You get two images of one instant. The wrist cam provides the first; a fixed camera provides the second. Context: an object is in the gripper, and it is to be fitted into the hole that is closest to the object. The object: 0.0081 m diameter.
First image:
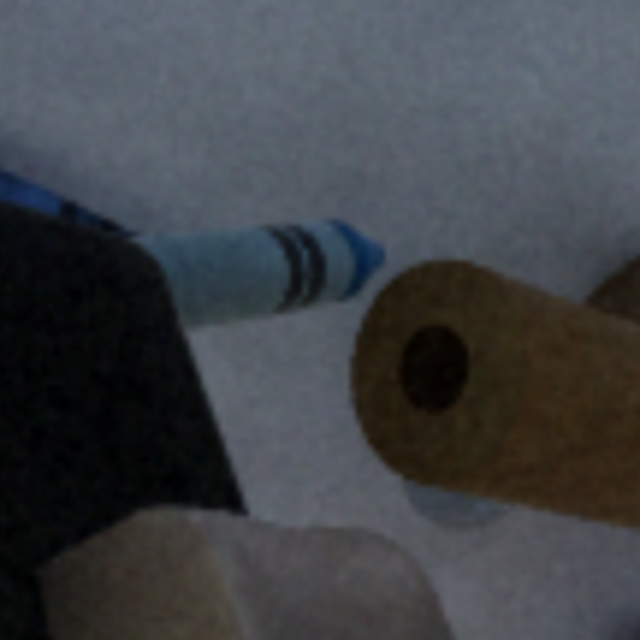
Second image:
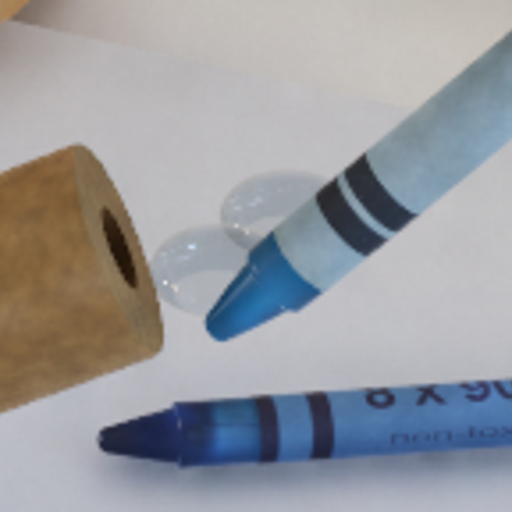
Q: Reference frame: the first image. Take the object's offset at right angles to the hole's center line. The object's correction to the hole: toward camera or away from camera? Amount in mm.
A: Toward camera, 7.3 mm.

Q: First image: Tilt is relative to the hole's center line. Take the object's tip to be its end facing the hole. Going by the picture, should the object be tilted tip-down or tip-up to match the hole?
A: tip-down

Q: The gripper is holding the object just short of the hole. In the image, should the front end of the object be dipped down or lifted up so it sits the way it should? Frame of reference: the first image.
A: down

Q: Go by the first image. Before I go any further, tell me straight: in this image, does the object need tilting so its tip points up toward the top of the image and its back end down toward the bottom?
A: No

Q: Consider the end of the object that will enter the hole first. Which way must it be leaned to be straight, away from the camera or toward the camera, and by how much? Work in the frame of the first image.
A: Toward the camera, 16°

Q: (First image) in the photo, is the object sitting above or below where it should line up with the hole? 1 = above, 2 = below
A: 1

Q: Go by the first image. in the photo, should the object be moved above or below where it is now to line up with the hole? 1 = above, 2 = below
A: 2
